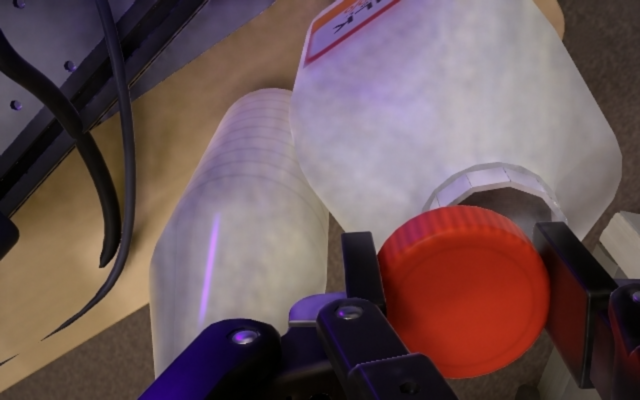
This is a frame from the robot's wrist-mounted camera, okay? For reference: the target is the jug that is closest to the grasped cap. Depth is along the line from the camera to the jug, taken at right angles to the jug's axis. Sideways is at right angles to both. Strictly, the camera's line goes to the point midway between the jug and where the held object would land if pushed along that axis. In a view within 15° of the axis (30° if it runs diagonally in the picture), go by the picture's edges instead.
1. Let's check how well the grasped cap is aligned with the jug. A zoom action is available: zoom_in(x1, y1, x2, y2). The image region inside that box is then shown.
zoom_in(230, 50, 580, 400)
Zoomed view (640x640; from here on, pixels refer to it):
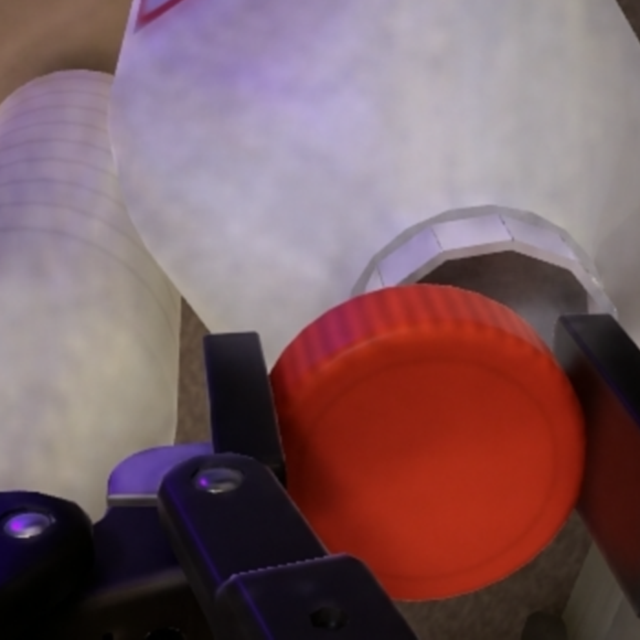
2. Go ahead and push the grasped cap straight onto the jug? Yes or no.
No. Shift the grasped cap 12.4 mm to the right and 1.7 mm toward the viewer. Then guide it straight on.
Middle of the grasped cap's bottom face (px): (407, 419)
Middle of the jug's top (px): (488, 360)
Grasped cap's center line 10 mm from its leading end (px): (422, 460)
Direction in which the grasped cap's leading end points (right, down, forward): [0.00, -0.40, 0.92]
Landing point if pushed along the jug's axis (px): (402, 402)
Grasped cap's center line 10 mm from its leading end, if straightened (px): (420, 460)
